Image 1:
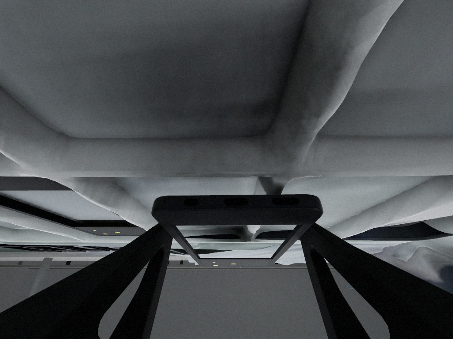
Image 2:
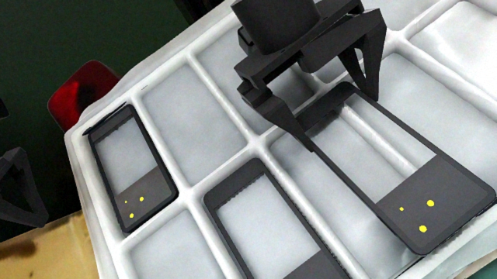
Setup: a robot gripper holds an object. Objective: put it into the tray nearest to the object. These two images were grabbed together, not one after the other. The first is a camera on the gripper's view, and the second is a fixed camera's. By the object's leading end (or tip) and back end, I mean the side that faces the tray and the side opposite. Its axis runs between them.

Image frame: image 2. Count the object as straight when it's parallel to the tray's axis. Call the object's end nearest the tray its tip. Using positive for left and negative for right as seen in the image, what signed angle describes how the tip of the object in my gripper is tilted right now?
-4°

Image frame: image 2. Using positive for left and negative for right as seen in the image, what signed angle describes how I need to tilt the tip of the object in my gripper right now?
4°

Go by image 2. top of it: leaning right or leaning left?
left

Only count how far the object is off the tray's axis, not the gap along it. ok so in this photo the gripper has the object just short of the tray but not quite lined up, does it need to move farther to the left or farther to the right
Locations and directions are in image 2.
farther to the left

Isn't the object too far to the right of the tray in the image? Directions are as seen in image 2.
Yes

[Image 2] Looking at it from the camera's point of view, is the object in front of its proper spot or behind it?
behind

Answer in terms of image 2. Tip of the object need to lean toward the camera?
No
